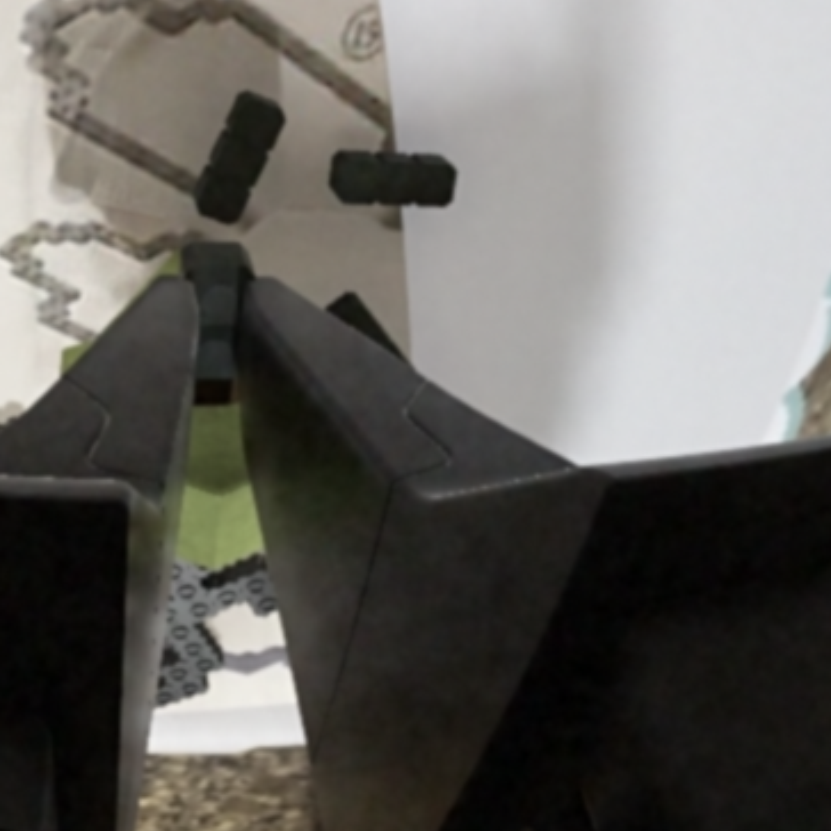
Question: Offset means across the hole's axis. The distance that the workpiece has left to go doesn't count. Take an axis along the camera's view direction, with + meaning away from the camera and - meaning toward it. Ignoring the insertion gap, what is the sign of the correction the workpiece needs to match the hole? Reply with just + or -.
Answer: +
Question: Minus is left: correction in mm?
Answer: -0.7 mm
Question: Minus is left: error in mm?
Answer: 0.7 mm
